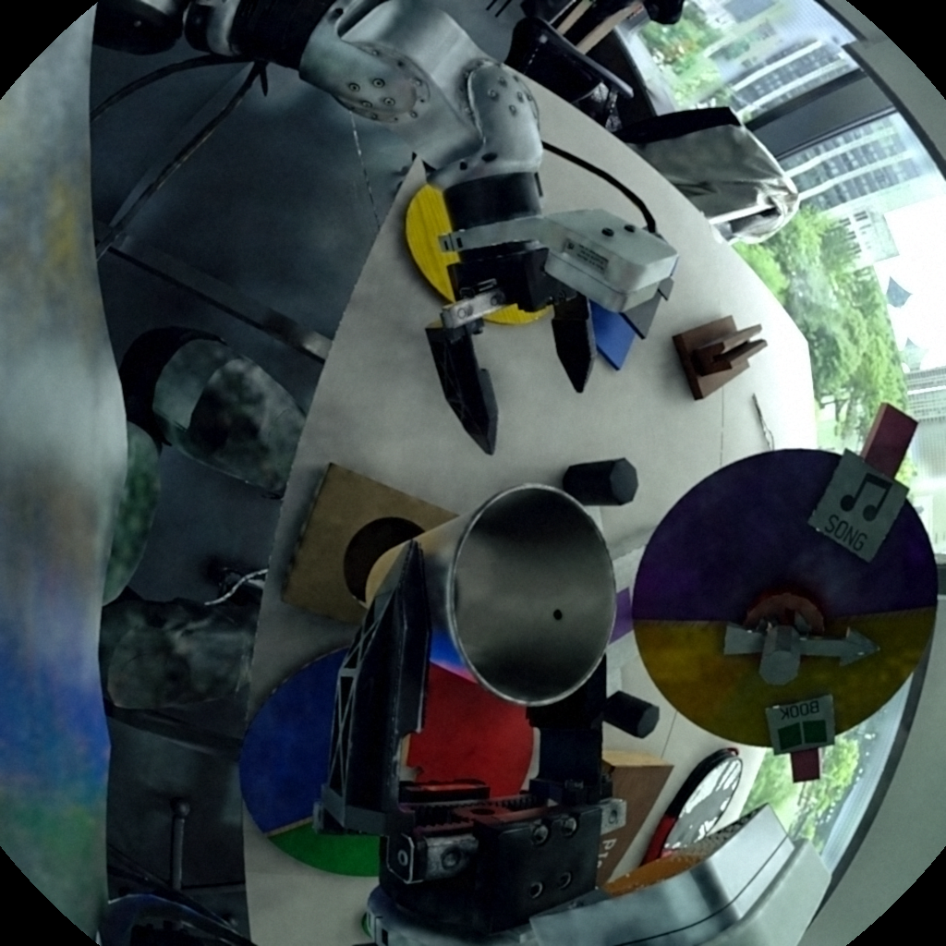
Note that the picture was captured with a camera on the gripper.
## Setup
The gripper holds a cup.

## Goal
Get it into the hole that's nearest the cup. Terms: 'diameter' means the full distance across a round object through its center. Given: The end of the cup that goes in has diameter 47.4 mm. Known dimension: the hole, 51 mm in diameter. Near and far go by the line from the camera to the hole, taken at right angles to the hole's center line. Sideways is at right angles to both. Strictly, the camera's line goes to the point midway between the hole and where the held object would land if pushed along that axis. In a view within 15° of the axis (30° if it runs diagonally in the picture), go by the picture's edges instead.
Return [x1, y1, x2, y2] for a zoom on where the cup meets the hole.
[270, 440, 610, 780]
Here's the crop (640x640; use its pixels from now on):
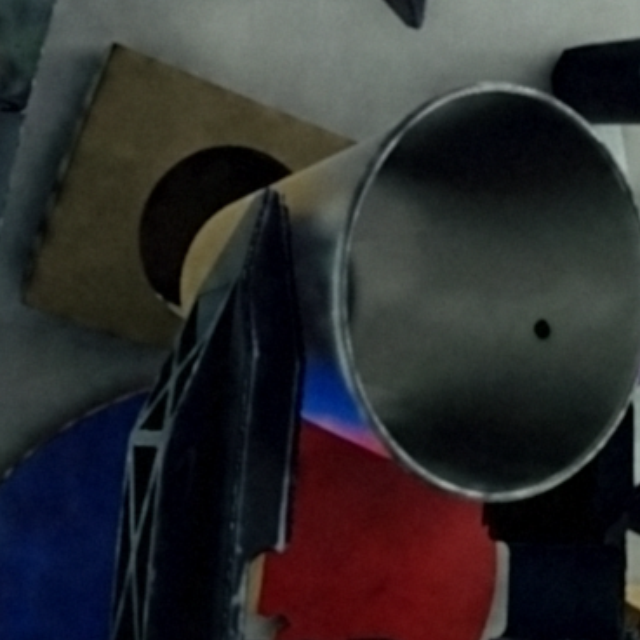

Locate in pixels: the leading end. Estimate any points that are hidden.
(271, 292)

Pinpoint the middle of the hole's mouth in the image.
(230, 238)

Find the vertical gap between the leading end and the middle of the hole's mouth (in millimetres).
38.5 mm

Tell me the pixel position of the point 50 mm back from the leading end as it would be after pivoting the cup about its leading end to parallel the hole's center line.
(368, 350)

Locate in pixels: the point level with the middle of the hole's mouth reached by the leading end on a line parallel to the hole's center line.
(225, 262)

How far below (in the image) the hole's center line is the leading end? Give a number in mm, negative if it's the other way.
6.6

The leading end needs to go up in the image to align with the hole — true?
Yes

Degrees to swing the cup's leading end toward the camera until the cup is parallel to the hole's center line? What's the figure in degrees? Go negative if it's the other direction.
0

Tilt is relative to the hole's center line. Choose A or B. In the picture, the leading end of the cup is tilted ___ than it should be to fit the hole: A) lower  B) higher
A

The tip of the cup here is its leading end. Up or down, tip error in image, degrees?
Down 13°
